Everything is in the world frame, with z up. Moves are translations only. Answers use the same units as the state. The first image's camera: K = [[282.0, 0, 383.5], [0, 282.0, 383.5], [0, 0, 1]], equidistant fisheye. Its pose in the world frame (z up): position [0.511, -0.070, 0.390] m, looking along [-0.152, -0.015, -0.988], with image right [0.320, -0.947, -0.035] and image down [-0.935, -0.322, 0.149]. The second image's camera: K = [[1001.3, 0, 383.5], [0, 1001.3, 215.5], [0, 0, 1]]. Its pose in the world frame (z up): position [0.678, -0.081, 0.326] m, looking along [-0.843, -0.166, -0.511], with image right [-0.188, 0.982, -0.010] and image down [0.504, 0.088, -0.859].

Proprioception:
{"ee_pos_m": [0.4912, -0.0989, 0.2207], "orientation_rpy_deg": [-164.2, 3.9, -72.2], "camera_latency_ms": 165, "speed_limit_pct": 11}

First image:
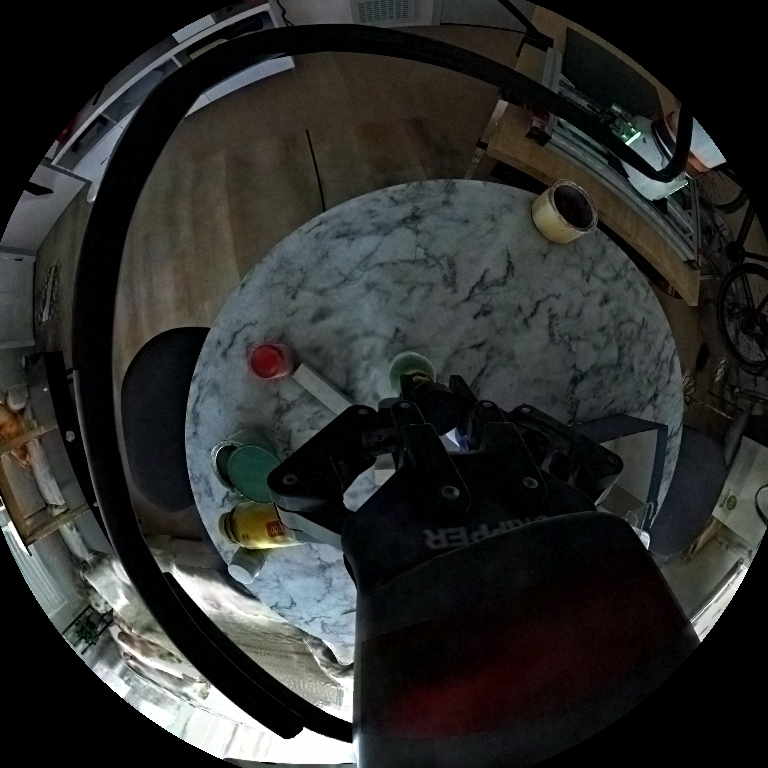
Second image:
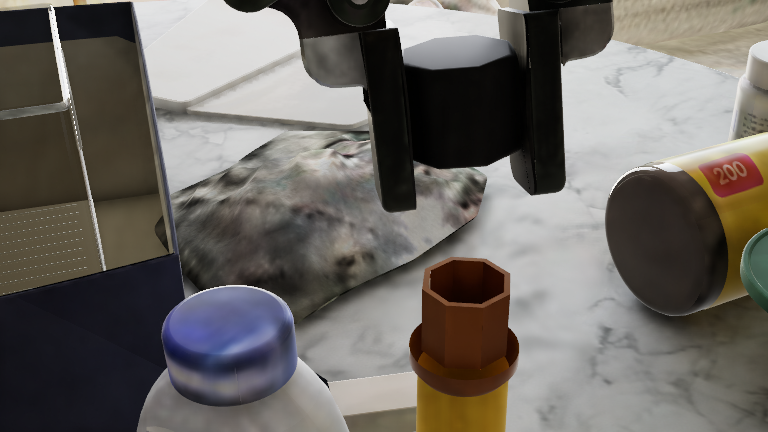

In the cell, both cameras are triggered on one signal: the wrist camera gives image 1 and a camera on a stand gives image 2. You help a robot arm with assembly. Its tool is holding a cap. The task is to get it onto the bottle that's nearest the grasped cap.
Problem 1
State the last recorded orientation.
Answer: [-164.2, 3.9, -72.2]
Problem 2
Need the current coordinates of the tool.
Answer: [0.4912, -0.0989, 0.2207]
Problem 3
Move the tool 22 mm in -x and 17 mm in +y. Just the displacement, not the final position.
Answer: [-0.0220, 0.0170, 0.0000]
